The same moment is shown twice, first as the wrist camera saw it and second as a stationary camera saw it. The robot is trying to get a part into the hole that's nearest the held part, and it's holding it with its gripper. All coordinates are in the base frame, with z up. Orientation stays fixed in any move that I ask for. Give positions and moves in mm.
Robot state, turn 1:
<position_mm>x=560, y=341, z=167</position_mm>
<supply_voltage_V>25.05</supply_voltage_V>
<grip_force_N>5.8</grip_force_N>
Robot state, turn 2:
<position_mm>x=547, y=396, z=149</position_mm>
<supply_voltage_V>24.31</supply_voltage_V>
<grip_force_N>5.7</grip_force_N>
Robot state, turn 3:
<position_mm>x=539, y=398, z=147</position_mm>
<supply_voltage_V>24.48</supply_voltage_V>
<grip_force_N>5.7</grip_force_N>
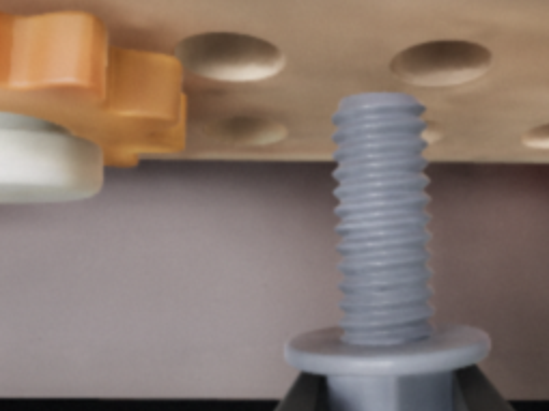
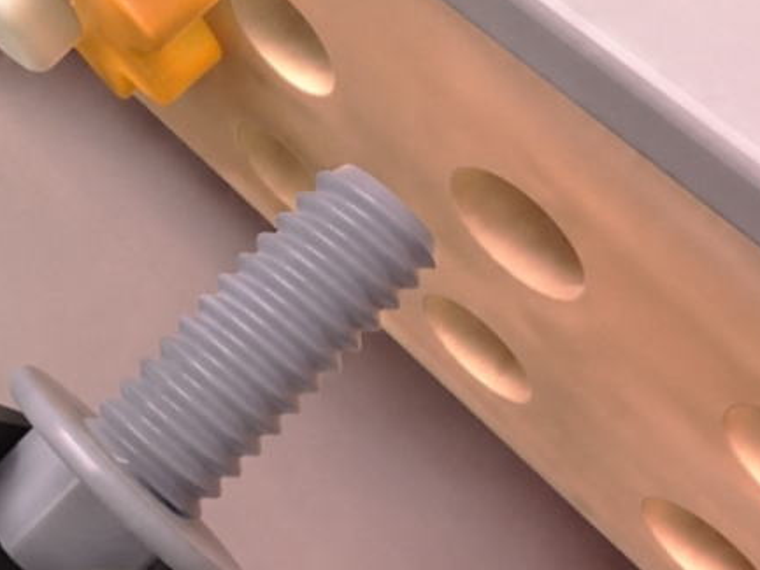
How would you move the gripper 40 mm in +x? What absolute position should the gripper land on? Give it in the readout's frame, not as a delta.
x=579, y=398, z=147
